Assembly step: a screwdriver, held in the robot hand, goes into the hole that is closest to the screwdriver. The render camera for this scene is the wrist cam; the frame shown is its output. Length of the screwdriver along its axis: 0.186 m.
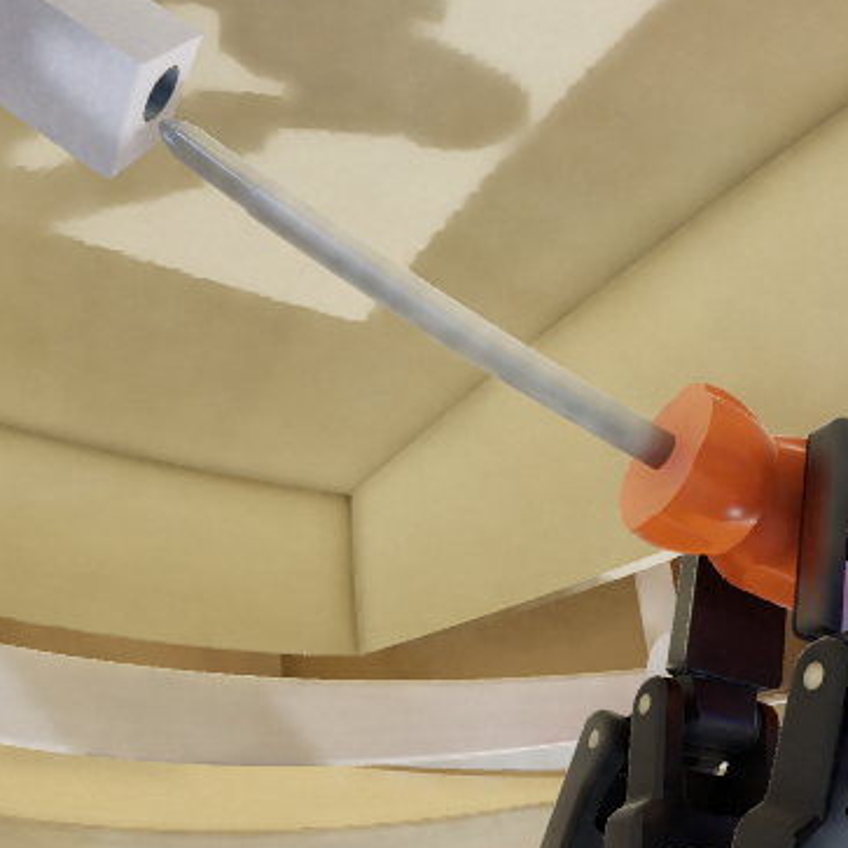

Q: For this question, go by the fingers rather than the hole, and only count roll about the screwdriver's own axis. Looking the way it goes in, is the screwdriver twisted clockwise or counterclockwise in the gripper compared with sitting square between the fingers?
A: It's twisted clockwise in the gripper.
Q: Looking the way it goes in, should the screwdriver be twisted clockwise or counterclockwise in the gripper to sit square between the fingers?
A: It should be twisted counterclockwise in the gripper.
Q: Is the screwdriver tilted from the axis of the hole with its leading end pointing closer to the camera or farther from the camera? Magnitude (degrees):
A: Farther, 4 degrees
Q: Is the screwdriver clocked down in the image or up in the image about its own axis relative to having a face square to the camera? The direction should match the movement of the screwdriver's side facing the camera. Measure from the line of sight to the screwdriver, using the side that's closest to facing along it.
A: Down
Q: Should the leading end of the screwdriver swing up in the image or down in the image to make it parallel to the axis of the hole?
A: Down
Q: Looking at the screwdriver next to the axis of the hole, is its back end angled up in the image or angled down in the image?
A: Down
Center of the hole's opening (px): (161,93)
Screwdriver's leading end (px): (160,122)
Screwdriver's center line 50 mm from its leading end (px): (404,294)
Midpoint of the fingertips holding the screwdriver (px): (801,478)
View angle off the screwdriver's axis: 65 degrees
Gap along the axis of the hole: 0.34 cm
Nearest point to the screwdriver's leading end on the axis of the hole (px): (176,103)
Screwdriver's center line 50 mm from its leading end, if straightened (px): (414,275)
